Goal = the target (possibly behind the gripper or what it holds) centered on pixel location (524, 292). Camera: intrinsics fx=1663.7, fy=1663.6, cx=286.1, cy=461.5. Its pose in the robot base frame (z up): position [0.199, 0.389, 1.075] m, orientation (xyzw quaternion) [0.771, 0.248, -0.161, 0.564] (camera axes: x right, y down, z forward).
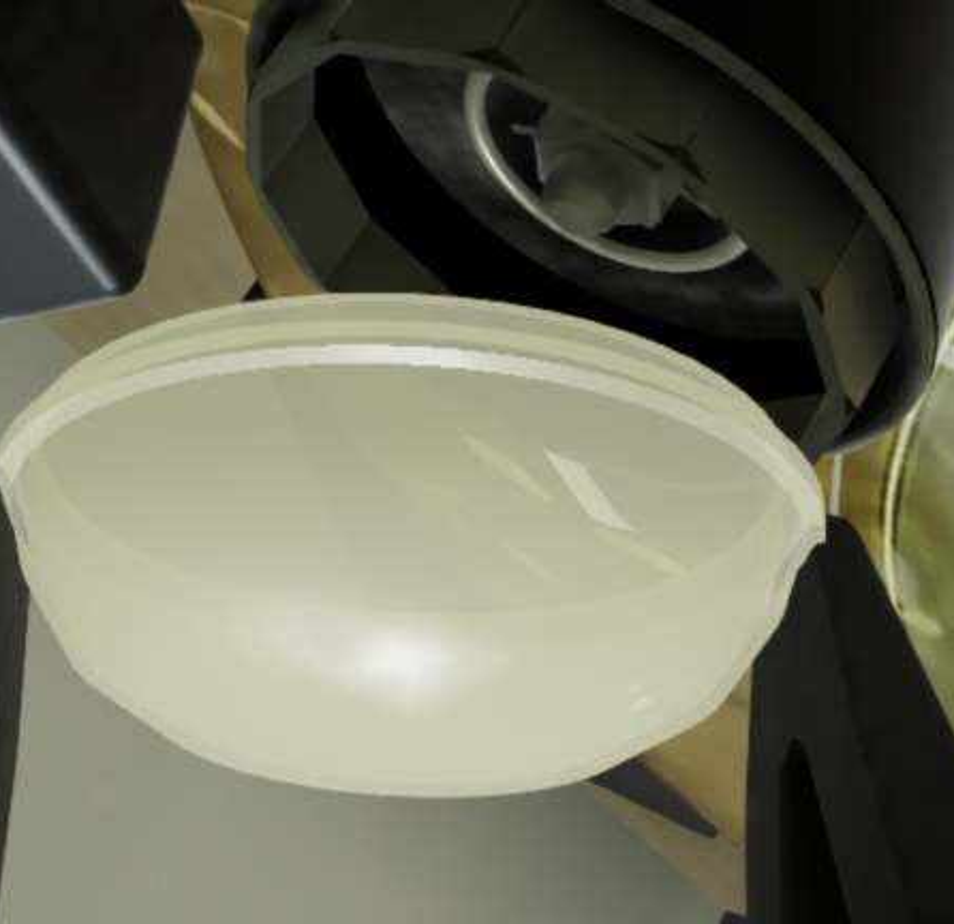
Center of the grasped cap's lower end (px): (402, 488)
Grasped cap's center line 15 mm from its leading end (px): (391, 686)
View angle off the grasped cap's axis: 65.3 degrees
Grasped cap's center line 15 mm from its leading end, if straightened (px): (292, 659)
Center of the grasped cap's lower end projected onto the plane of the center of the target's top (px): (527, 292)

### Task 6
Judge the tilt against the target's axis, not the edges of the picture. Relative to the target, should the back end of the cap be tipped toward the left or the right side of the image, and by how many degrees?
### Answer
Toward the left side, 26.5 degrees

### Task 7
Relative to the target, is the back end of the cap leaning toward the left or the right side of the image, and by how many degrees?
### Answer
Toward the right side, 26.5 degrees

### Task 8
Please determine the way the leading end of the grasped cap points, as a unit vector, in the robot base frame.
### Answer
[-0.43, -0.17, -0.89]

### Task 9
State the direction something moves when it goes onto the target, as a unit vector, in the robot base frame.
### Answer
[0.00, 0.00, -1.00]

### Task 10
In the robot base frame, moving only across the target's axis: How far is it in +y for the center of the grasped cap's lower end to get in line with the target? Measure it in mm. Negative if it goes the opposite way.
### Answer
0

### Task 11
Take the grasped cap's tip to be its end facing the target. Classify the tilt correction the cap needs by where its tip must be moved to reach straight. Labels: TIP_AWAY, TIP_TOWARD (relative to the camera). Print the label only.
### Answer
TIP_TOWARD

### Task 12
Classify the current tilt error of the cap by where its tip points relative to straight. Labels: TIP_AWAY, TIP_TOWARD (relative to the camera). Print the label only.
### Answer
TIP_AWAY

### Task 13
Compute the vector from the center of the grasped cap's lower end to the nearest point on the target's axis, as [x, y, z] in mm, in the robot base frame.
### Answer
[-0.2, -0.2, 0.0]
